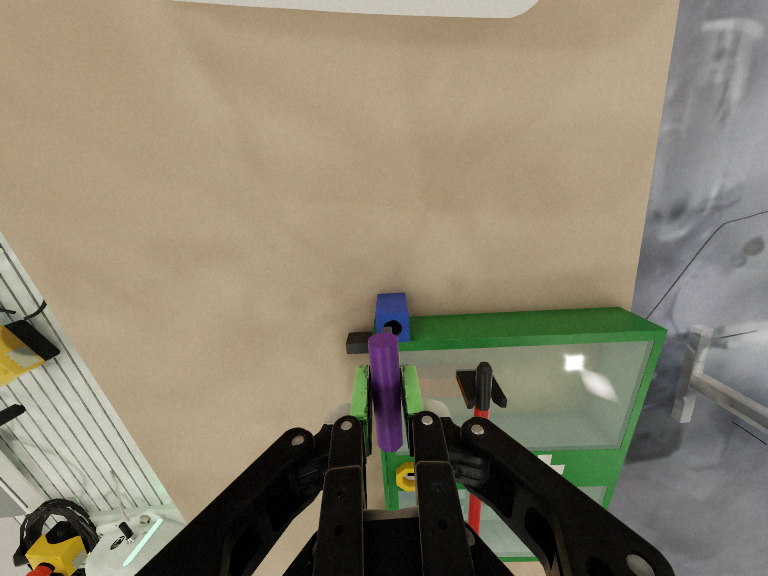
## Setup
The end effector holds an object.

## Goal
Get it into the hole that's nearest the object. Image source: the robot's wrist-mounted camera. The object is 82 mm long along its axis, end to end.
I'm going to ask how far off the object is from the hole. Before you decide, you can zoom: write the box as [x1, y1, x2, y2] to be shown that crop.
[340, 270, 440, 370]
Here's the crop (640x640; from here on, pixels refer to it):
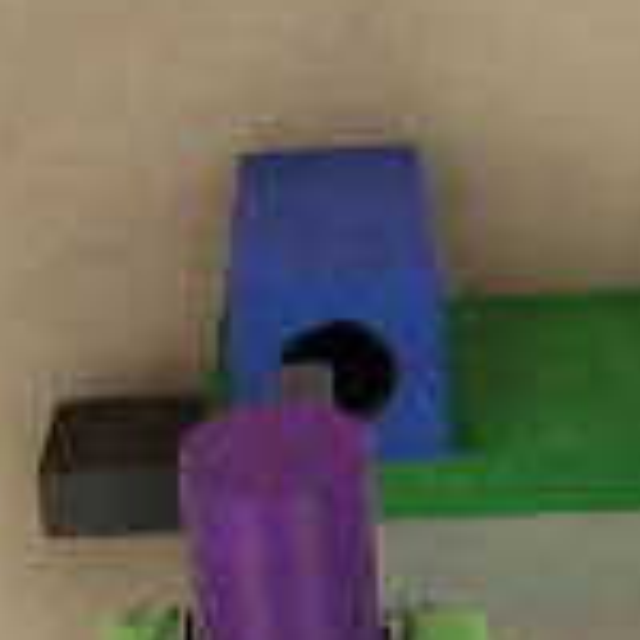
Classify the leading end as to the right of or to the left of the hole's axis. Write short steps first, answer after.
Leading end at (301, 384), hole at (337, 375)
Gap along the axis ≈ 7.4 mm
Pushed straight in, it lands at (301, 357)
Its miss has a component of 35.4 px to the left
Scale that way ≈ 7.57 px/mm
Offset = 35.4 / 7.57 = 4.7 mm
So: left
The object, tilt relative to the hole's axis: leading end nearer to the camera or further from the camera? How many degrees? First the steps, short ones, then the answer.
Leading end at (301, 384)
50 mm back along its center line: (300, 623)
If it were straight, that would be at (298, 626)
The difference has a component of 3.3 px nearer to the camera
At about 8.47 px/mm, that's 3.3 / 8.47 = 0.4 mm
Its back end leans asin(0.4 / 50) = 0° that way
So: 0°
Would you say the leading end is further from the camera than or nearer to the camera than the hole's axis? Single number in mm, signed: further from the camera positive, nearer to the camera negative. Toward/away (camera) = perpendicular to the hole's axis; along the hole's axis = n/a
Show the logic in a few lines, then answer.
Leading end at (301, 384), hole at (337, 375)
Gap along the axis ≈ 7.4 mm
Pushed straight in, it lands at (301, 357)
Its miss has a component of 18.1 px nearer to the camera
Scale that way ≈ 6.76 px/mm
Offset = 18.1 / 6.76 = 2.7 mm
So: -2.7
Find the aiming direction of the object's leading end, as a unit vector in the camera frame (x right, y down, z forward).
[0.01, -0.32, 0.95]
